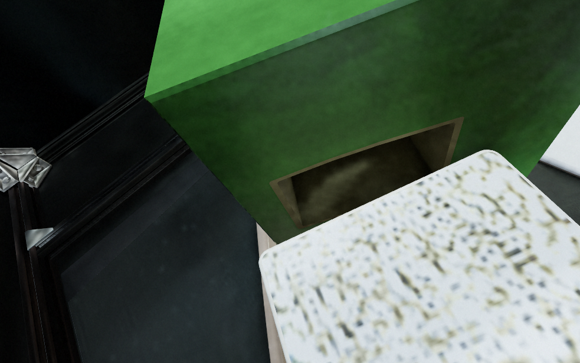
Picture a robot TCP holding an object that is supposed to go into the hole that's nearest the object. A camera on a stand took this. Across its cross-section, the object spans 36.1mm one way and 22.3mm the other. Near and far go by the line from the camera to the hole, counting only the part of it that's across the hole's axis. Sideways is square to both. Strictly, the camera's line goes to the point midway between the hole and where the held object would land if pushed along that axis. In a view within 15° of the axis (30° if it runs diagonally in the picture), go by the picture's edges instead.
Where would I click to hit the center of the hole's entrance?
(366, 181)

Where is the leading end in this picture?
(373, 228)

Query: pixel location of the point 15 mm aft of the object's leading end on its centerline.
(429, 320)

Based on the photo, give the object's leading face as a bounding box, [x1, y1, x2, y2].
[254, 143, 491, 285]

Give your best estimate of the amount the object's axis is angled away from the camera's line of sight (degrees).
71°

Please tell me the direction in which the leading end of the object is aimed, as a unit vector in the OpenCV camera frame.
[-0.34, -0.74, 0.58]

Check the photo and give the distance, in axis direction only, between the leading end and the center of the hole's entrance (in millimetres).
15 mm

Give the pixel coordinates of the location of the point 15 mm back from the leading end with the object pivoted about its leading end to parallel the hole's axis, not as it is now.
(414, 325)

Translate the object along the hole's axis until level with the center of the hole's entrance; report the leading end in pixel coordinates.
(345, 160)

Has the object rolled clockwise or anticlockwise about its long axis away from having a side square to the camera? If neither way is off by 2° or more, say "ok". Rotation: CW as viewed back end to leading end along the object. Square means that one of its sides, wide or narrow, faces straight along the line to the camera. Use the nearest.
Clockwise

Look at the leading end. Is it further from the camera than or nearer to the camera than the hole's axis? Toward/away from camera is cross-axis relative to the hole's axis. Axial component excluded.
Nearer

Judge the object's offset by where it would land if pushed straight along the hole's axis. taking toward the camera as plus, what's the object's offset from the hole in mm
+11 mm

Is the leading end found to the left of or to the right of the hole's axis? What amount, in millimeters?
Left, 2 mm

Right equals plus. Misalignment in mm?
-2 mm

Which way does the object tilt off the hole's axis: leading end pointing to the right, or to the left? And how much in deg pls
Left, 8°

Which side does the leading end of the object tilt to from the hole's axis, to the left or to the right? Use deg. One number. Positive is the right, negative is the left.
-8
